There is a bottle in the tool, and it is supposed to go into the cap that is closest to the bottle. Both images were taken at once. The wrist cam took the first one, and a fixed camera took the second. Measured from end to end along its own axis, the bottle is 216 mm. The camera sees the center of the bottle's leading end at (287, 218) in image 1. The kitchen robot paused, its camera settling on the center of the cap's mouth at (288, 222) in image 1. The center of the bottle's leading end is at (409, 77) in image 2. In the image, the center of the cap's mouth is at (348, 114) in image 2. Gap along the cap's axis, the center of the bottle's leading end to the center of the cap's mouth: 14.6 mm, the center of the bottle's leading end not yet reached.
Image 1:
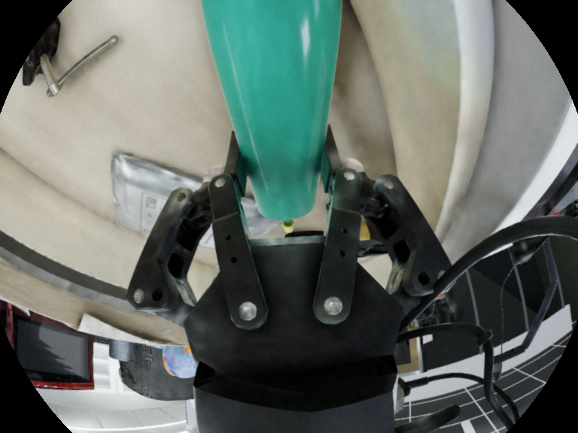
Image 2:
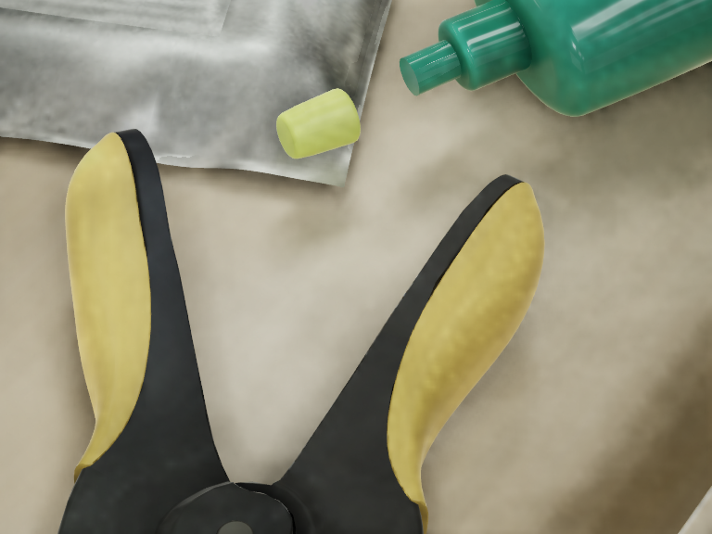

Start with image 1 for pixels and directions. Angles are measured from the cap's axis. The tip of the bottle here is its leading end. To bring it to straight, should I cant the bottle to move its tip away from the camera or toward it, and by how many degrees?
Tip toward the camera, 6.0°
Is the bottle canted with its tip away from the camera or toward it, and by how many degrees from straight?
Tip away from the camera, 6.0°
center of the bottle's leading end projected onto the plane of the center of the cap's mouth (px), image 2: (348, 99)
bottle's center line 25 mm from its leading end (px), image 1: (286, 205)
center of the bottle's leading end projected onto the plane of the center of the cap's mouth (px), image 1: (288, 225)
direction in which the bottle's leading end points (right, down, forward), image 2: [-0.88, 0.40, -0.24]
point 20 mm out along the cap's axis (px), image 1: (287, 211)
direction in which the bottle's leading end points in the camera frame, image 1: [0.02, 0.43, 0.90]
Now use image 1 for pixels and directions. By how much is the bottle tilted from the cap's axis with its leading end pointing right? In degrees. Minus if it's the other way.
-0.8
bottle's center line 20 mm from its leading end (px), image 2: (491, 41)
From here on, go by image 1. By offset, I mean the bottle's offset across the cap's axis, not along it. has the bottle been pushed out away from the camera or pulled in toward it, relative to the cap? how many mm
pulled in toward the camera, 4.1 mm
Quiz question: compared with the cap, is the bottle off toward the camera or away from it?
Toward it
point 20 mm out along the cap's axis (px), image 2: (430, 84)
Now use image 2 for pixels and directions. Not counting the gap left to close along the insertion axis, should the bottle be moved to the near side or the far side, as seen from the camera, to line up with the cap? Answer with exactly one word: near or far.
far
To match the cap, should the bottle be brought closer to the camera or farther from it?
Farther
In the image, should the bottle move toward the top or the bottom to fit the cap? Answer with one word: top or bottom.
bottom
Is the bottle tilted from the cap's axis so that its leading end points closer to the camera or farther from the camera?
farther
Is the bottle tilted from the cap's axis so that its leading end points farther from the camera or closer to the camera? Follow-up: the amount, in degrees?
5.2 degrees farther
